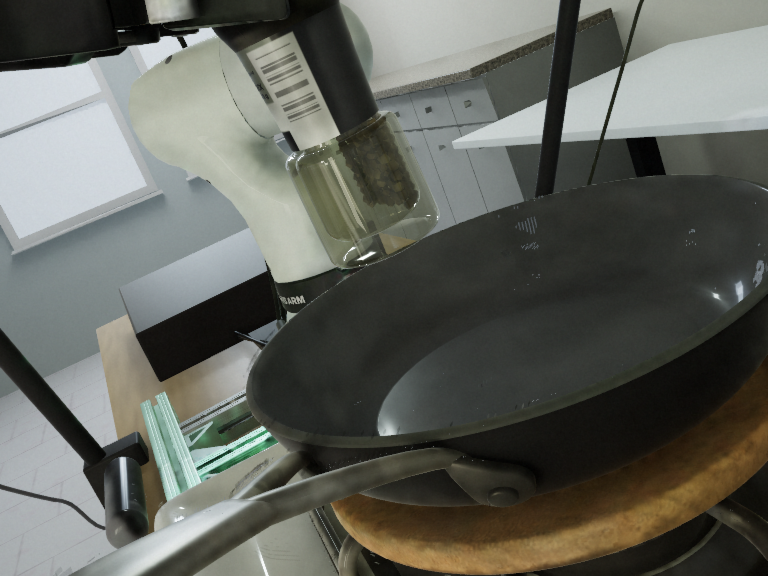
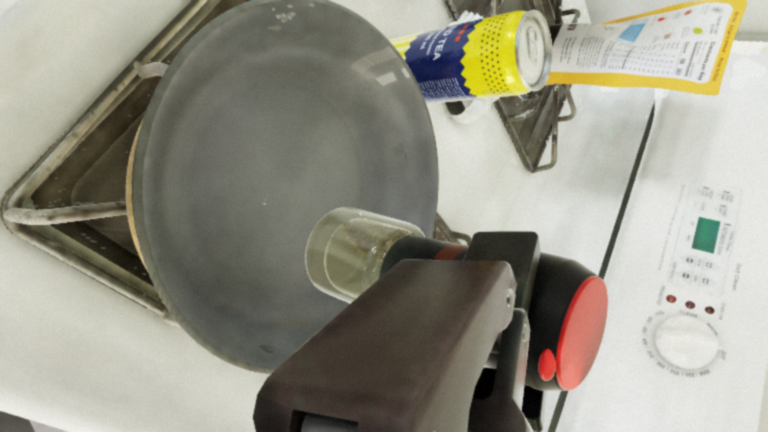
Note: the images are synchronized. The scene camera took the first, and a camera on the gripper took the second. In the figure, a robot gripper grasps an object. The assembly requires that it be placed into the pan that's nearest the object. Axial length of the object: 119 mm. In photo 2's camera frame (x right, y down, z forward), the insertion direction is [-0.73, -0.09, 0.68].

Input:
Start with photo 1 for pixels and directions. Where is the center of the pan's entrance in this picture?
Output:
[498, 282]
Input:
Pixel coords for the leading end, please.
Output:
[387, 241]
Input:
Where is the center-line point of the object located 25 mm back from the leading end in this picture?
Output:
[358, 179]
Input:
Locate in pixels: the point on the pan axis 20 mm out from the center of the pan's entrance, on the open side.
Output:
[480, 234]
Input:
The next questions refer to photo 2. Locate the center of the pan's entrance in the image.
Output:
[330, 191]
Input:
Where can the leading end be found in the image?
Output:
[338, 249]
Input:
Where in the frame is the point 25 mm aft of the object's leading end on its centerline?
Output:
[374, 261]
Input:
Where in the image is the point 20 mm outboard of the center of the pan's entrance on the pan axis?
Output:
[354, 193]
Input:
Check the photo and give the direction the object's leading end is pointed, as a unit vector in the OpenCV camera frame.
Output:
[-0.72, -0.18, 0.67]
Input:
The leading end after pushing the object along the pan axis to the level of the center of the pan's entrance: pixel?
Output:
[297, 240]
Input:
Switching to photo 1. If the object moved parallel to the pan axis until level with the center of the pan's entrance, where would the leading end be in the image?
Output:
[418, 320]
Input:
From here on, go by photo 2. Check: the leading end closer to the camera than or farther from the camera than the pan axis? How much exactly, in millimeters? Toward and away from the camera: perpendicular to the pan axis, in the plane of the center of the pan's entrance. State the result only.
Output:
17.9 mm closer
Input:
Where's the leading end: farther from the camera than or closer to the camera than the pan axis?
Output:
Closer
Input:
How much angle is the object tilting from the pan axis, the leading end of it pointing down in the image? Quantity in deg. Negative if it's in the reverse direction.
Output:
-5
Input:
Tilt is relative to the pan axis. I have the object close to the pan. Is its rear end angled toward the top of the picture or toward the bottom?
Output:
Bottom
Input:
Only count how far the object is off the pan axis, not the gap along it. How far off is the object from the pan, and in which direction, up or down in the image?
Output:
29.1 mm down
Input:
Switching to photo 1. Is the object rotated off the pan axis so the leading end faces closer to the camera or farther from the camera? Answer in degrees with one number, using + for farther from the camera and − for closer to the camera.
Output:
4
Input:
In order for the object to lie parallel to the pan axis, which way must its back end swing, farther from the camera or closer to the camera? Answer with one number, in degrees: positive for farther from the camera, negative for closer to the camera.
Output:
4
